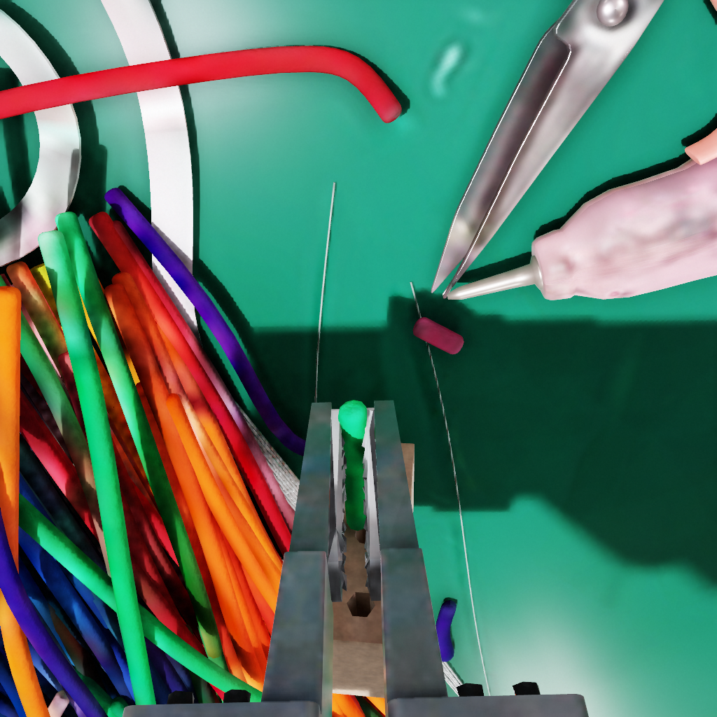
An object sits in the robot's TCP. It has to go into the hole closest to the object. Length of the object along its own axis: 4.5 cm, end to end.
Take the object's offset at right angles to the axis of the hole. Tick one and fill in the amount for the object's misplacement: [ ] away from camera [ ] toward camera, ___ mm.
Away from camera, 2.4 mm
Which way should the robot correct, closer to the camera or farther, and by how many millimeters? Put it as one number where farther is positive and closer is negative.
-2.4 mm
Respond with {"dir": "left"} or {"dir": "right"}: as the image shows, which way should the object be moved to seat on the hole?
{"dir": "right"}
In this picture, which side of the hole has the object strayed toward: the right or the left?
It has strayed toward the left.
